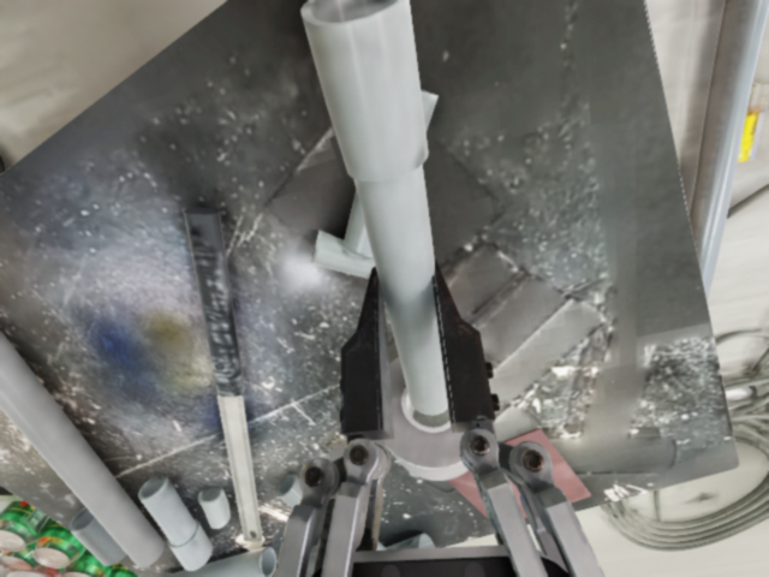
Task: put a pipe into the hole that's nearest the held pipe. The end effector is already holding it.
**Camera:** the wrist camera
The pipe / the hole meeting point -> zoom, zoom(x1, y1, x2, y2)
zoom(350, 290, 520, 460)
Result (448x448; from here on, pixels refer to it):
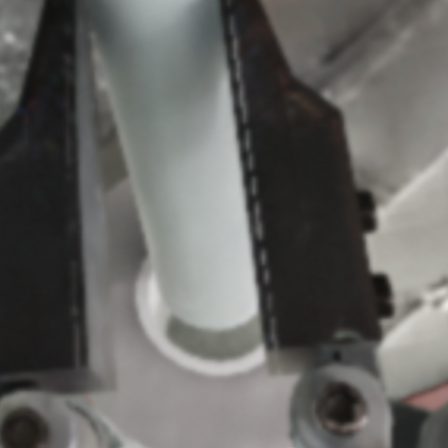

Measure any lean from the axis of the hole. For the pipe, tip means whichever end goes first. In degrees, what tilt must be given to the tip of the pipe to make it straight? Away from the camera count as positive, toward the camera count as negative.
+15°

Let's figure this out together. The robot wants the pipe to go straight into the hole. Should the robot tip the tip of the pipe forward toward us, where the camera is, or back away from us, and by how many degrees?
Back away from us, 15 degrees.

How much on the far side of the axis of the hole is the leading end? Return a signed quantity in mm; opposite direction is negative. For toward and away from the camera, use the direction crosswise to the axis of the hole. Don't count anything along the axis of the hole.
-0.9

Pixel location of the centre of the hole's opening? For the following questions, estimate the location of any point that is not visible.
(213, 296)

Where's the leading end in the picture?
(211, 283)

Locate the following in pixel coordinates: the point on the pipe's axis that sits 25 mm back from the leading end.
(196, 209)

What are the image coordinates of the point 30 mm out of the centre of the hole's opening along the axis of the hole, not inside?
(204, 250)

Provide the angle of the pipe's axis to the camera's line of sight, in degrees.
31

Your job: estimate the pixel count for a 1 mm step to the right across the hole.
4.9

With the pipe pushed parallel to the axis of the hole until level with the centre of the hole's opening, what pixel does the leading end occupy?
(214, 300)

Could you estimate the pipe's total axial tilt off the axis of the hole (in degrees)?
15
